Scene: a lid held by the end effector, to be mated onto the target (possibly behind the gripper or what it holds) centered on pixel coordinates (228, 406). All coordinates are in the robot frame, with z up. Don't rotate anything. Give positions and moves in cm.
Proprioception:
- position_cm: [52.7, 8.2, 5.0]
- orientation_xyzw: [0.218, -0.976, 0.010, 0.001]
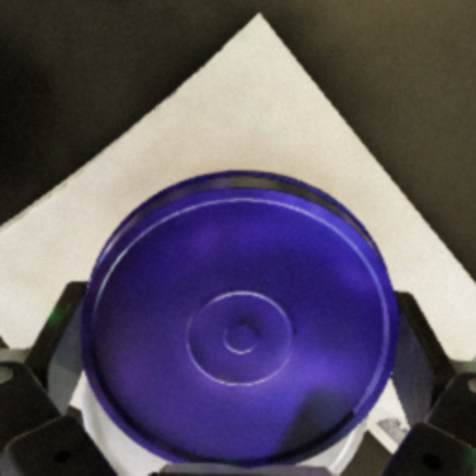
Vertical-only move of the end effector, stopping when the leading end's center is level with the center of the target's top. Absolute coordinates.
[52.7, 8.2, 4.9]
